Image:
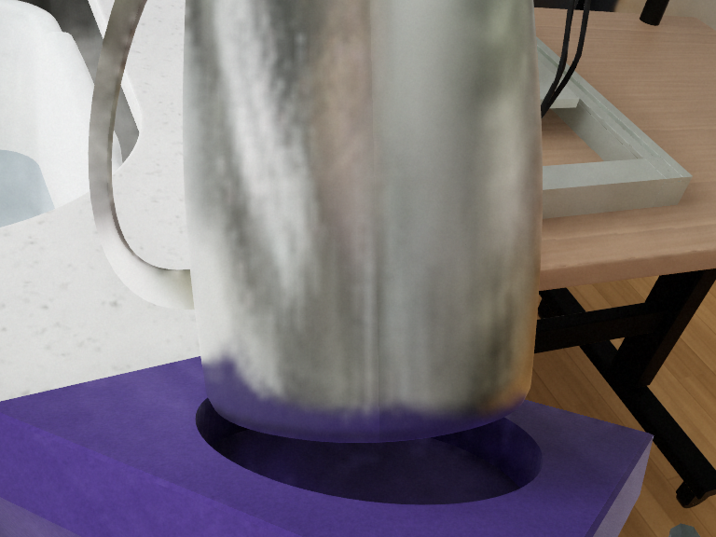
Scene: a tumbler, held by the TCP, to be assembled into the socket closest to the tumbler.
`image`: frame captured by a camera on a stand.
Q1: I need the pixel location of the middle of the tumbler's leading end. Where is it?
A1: [369, 393]
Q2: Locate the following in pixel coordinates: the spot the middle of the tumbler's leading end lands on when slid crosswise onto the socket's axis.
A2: [375, 401]
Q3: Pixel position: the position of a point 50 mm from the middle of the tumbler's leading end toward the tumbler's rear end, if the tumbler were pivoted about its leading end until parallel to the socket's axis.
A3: [397, 193]
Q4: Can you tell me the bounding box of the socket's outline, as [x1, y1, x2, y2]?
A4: [195, 374, 542, 504]
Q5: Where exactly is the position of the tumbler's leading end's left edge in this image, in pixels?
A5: [216, 395]
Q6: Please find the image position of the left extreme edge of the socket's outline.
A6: [201, 403]
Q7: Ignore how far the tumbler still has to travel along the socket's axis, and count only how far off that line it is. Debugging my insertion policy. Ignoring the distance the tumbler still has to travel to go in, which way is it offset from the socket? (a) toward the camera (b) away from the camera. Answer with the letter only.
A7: b
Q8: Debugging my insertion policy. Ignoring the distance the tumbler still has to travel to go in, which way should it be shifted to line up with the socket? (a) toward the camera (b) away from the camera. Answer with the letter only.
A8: a
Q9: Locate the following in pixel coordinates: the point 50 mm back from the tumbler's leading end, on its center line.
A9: [365, 190]
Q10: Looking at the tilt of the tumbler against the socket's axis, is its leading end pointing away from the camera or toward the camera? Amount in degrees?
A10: Toward, 1°
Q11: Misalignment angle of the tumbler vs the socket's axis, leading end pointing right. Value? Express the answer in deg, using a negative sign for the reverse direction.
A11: 9
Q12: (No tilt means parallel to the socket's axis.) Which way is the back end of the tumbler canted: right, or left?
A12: It's canted left.
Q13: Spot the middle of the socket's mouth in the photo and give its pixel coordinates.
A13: [371, 425]
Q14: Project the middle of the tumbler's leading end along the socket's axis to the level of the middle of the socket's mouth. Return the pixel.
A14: [366, 417]
